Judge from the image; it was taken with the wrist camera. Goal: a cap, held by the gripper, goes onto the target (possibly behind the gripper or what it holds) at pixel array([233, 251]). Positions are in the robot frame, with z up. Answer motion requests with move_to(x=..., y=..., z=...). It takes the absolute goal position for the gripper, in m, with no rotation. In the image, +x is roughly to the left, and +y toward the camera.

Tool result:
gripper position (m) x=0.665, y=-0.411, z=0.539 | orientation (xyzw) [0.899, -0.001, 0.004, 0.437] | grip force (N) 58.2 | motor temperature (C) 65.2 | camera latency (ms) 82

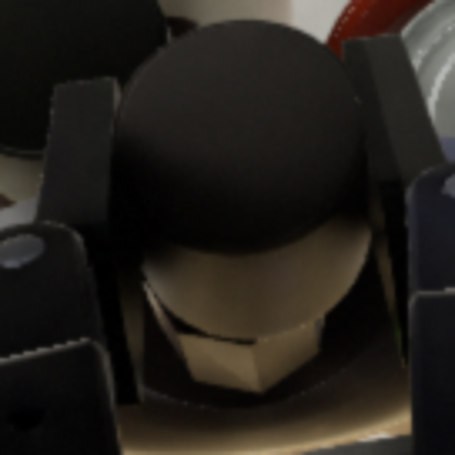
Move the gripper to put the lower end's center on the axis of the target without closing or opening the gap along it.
move_to(x=0.668, y=-0.411, z=0.539)
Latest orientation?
[0.899, -0.001, 0.004, 0.437]
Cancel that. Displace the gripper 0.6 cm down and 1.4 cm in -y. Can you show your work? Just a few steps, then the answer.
Now at x=0.665, y=-0.411, z=0.539
Move by x=0.000, y=-0.014, z=-0.006
x: 0.665 + 0.000 = 0.665
y: -0.411 - 0.014 = -0.425
z: 0.539 - 0.006 = 0.533
Answer: move_to(x=0.665, y=-0.425, z=0.533)
